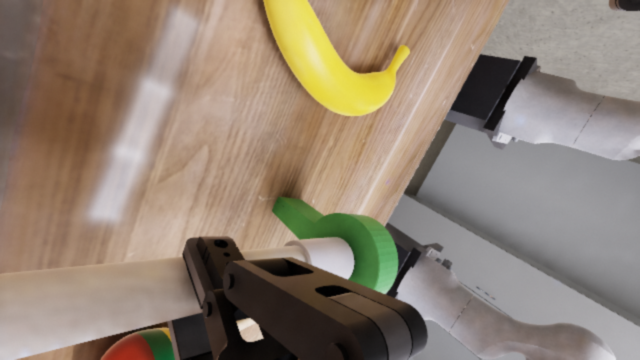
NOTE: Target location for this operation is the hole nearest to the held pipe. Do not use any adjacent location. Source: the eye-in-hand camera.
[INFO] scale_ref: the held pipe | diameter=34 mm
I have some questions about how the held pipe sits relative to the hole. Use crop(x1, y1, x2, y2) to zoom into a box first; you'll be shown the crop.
crop(290, 200, 390, 300)
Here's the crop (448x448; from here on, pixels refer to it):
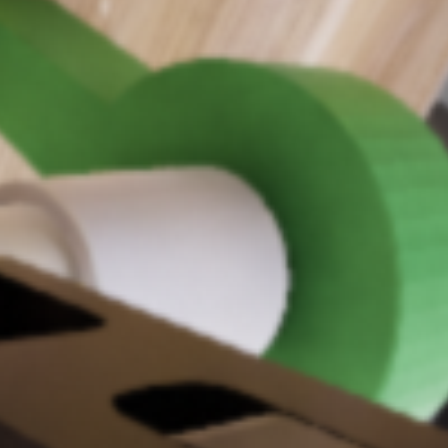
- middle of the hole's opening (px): [207, 269]
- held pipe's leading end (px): [208, 266]
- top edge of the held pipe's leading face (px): [192, 167]
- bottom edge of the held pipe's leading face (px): [226, 370]
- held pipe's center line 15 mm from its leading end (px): [149, 276]
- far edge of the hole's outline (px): [131, 281]
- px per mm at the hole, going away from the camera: 4.6
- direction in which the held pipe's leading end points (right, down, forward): [0.68, 0.10, 0.72]
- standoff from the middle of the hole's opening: 5.8 mm
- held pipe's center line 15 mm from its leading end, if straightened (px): [156, 274]
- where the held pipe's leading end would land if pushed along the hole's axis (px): [227, 263]
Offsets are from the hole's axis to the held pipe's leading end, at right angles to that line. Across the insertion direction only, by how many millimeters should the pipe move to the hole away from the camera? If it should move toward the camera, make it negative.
+4.6 mm
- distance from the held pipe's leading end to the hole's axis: 4.6 mm
